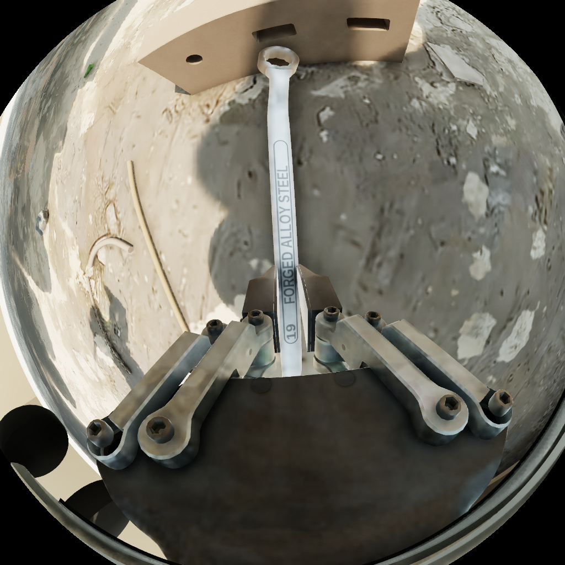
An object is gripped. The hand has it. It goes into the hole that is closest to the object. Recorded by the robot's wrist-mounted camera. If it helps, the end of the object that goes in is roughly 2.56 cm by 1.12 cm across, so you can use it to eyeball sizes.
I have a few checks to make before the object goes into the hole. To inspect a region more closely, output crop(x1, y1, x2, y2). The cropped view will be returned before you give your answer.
crop(210, 0, 380, 170)
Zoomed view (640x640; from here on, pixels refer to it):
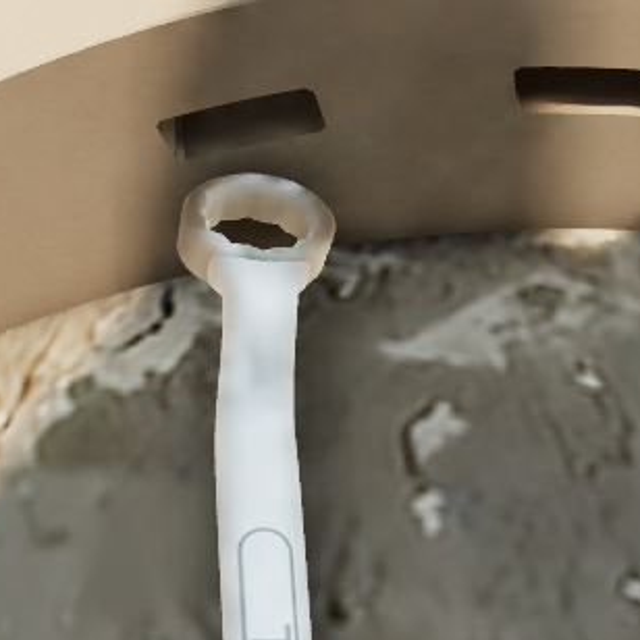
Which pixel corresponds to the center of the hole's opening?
(241, 124)
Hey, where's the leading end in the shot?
(252, 190)
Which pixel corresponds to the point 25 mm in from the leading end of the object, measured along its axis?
(258, 277)
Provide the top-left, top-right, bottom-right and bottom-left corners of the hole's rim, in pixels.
(153, 122), (311, 86), (328, 131), (178, 162)
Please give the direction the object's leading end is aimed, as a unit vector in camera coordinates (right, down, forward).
[-0.05, -0.98, -0.17]
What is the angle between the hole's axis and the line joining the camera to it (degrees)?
41
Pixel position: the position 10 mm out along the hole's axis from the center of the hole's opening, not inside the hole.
(244, 158)
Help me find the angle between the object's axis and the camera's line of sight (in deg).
41
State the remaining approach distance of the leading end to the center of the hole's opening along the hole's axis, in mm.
5 mm
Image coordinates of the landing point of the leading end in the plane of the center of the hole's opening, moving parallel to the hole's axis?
(250, 173)
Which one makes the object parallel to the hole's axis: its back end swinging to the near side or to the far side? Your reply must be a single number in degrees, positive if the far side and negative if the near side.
+4
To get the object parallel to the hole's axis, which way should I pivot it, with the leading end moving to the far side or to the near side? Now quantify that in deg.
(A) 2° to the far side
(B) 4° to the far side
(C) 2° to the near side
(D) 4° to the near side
D
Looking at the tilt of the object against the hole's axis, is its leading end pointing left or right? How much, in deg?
0°
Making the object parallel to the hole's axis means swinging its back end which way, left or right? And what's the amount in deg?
0°
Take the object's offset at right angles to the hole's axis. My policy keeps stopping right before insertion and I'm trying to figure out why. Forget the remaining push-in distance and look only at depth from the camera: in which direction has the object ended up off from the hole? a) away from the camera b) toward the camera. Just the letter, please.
a
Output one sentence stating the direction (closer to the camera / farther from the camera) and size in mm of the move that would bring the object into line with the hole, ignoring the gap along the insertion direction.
Move it 14 mm closer to the camera.
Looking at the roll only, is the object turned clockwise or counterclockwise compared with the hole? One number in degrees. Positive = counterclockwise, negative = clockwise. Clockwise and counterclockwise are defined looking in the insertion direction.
-25
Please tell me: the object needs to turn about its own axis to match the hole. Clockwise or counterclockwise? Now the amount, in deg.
25° counterclockwise
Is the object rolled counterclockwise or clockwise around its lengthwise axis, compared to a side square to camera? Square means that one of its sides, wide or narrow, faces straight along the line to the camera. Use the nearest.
clockwise
